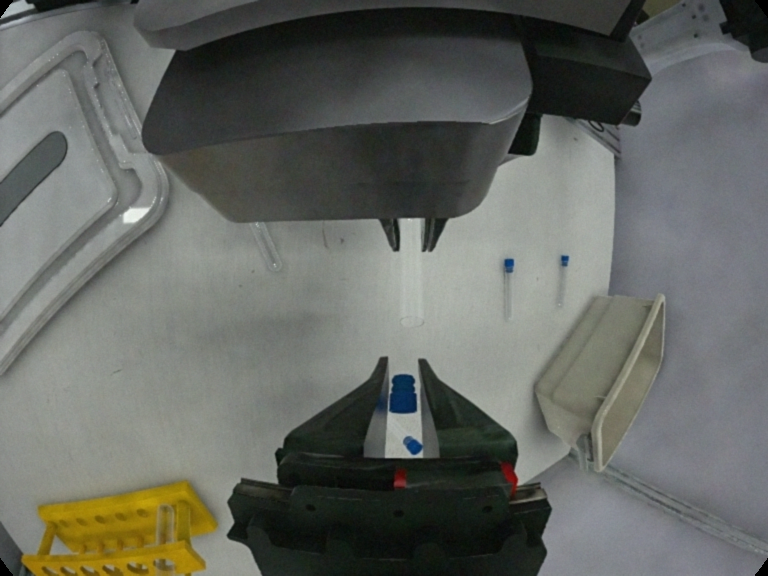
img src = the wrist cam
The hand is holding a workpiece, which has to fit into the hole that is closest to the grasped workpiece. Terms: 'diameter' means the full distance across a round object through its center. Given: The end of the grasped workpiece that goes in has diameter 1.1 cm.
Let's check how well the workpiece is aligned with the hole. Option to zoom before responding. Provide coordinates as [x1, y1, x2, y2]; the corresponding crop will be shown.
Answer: [360, 270, 510, 420]
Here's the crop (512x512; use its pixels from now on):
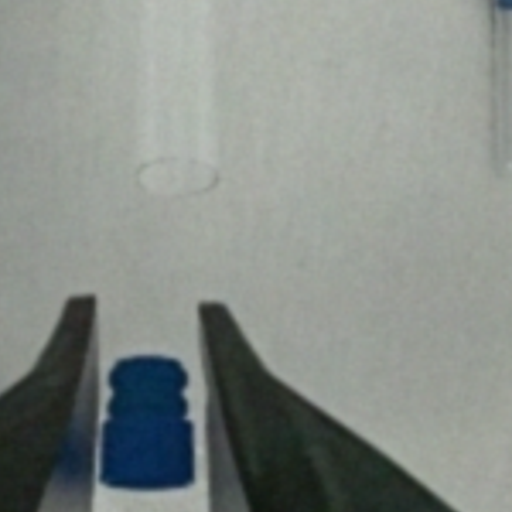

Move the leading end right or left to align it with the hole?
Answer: Right

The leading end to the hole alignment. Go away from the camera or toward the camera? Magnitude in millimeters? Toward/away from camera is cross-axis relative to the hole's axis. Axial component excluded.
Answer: Toward, 4.5 mm

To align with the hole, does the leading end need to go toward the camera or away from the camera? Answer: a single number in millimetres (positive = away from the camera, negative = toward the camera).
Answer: -4.5

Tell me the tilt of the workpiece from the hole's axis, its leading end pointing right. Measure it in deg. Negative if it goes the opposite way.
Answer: -0.4
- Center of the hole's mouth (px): (177, 178)
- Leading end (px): (148, 364)
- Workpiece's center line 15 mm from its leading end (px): (147, 471)
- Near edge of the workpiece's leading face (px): (147, 353)
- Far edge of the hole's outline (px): (176, 195)
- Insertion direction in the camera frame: [0.04, -0.84, 0.53]
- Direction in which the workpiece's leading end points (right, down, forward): [0.03, -0.86, 0.51]
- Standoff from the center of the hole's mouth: 26.4 mm
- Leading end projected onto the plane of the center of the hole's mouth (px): (150, 191)
